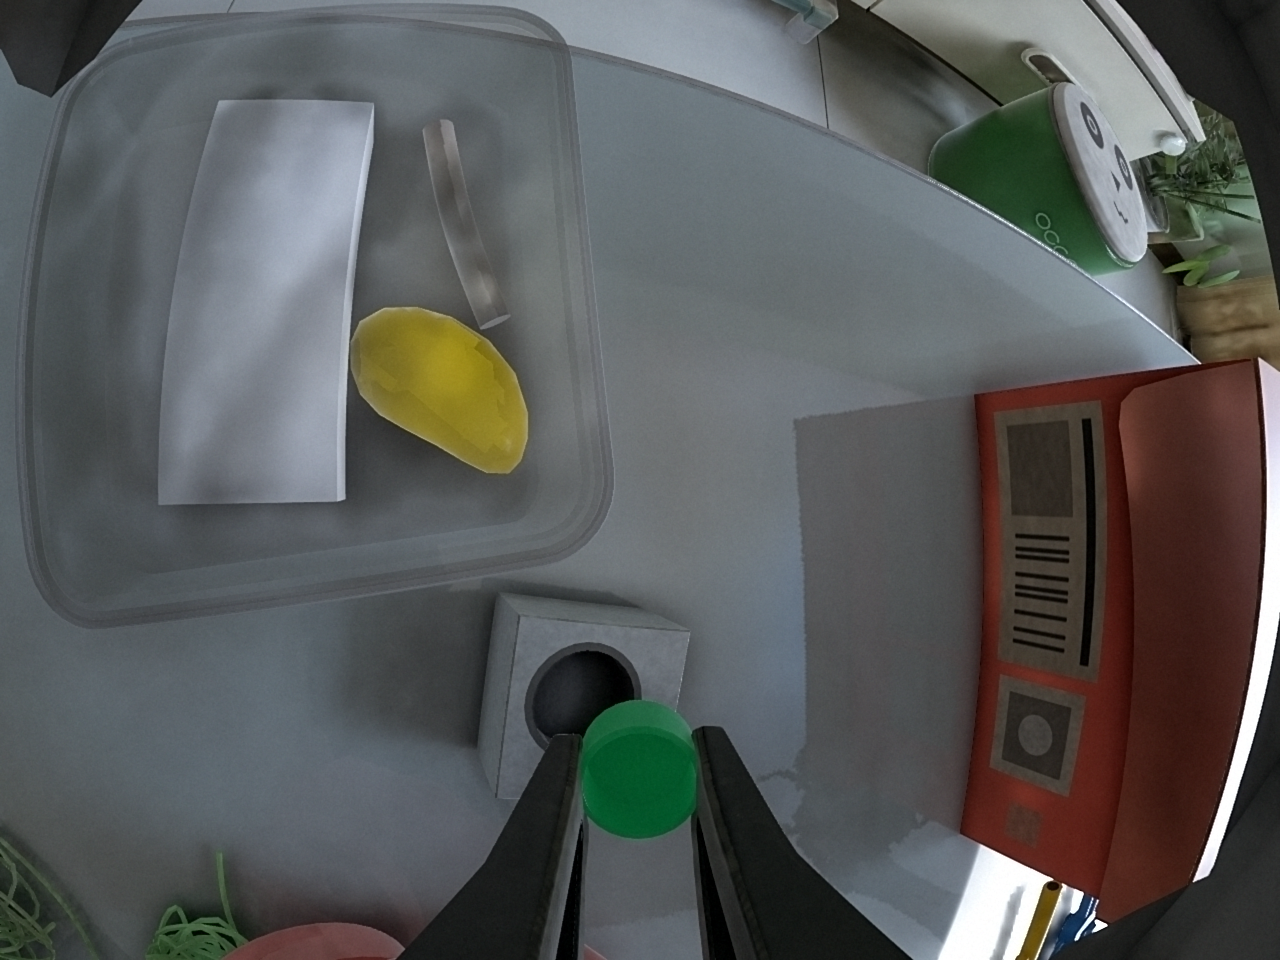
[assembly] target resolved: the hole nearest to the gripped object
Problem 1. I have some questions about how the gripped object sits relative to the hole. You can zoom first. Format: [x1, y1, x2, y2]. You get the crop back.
[440, 550, 750, 860]
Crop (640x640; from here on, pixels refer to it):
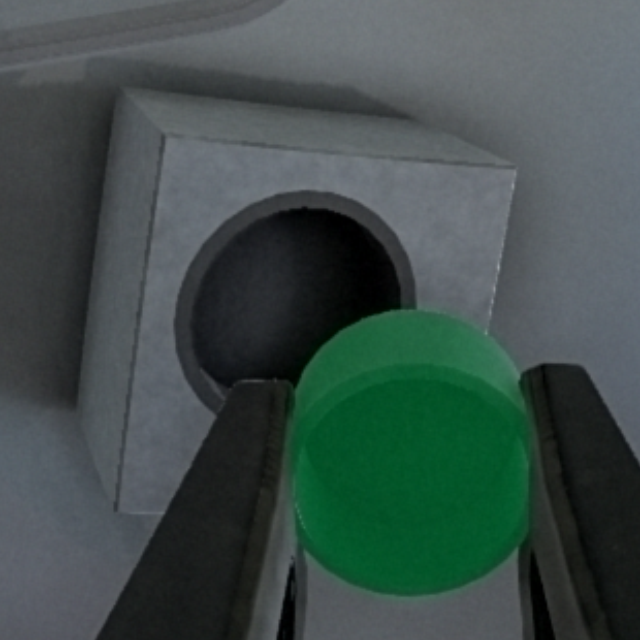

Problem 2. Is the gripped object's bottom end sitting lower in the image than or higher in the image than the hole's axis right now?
lower

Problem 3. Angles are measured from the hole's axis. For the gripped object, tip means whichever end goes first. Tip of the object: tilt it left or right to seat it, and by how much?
Left by 22°

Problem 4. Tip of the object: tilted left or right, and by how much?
Right by 22°

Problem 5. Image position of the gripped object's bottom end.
[409, 421]

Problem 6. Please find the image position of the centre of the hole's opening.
[298, 318]

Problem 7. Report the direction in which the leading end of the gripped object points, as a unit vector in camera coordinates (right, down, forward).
[-0.02, 0.00, 1.00]

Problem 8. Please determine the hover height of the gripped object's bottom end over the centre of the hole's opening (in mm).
23.2 mm

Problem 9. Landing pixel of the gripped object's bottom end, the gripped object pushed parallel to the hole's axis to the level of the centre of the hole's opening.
[322, 332]
